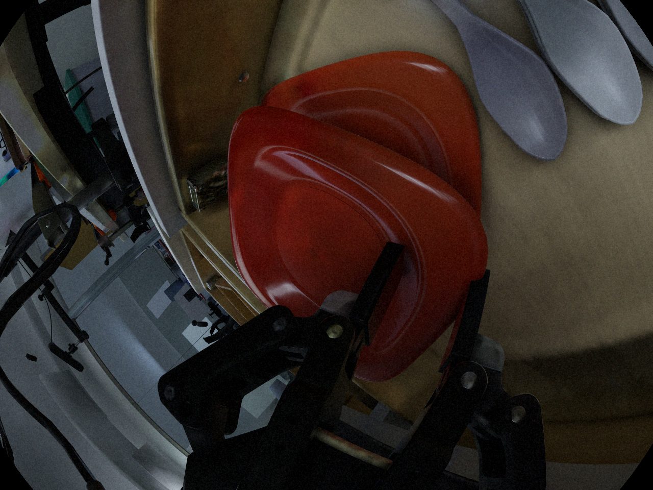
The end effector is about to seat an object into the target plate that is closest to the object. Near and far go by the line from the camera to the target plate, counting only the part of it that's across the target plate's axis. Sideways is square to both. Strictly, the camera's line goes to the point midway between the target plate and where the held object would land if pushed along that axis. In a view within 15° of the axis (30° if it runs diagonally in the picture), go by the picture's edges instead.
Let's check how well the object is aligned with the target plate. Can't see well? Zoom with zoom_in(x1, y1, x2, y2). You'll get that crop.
zoom_in(210, 20, 550, 360)
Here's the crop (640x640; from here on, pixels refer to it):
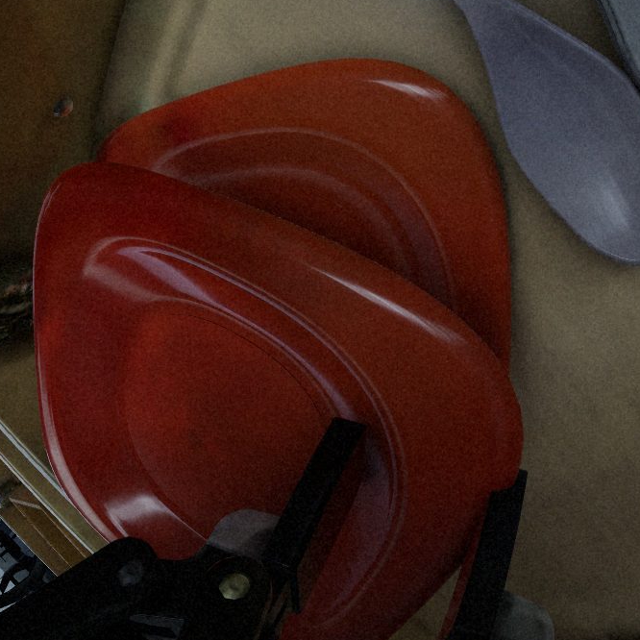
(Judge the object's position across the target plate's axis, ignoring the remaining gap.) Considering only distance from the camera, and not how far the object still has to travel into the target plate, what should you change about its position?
Move it closer to the camera
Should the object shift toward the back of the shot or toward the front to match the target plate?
Toward the front
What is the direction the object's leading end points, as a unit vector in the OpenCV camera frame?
[0.62, -0.44, 0.65]
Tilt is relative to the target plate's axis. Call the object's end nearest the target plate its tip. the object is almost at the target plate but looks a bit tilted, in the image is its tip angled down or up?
its tip is angled down.
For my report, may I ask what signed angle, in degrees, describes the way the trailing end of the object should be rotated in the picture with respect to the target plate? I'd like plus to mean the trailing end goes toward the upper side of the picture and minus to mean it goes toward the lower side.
-8°
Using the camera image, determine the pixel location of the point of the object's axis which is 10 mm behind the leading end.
[194, 458]
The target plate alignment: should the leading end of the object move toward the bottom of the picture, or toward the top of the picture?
Up
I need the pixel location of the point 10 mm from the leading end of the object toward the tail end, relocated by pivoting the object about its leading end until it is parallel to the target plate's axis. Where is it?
[195, 464]
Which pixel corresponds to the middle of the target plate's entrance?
[275, 315]
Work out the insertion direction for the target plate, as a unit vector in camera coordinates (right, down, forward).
[0.61, -0.62, 0.49]
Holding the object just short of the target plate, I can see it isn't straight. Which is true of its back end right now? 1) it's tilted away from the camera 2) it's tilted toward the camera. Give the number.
2
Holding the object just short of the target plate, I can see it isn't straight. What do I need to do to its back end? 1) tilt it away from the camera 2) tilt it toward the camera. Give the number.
1
